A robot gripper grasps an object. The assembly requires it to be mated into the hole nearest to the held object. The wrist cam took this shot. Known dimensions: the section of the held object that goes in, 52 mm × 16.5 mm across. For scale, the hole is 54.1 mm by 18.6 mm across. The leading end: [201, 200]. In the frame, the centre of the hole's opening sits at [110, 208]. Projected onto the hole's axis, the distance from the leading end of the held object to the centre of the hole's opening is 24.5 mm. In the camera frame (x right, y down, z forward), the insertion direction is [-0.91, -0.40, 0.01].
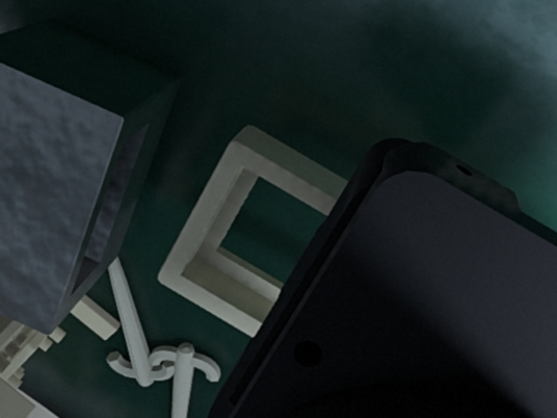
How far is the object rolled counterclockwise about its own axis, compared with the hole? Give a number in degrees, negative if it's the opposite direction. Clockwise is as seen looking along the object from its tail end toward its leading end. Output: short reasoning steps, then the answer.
Across its leading end, its midline runs from [165, 266] to [239, 130]
Matched to the hole, that would run from [167, 264] to [238, 131]
So it's rolled about 3° clockwise
Answer: -3

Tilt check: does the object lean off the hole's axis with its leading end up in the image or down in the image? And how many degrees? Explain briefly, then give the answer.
Leading end at [201, 200]
30 mm back along its center line: [287, 250]
If it were straight, that would be at [292, 240]
The difference has a component of 11.2 px down in the image
At about 3.43 px/mm, that's 11.2 / 3.43 = 3.3 mm
Its tail end leans asin(3.3 / 30) = 6° that way, so its leading end points up in the image
Answer: up, 6°

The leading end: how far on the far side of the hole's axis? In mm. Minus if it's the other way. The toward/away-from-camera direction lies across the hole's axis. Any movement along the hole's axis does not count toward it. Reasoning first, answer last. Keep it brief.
Leading end at [201, 200], hole at [110, 208]
Gap along the axis ≈ 24.5 mm
Pushed straight in, it lands at [127, 167]
Its miss has a component of 3.7 px towards the camera
Scale that way ≈ 0.78 px/mm
Offset = 3.7 / 0.78 = 4.7 mm
Answer: -4.7

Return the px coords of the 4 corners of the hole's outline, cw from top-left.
[122, 143], [149, 122], [99, 263], [70, 296]

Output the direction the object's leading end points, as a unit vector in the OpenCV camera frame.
[-0.86, -0.50, 0.02]
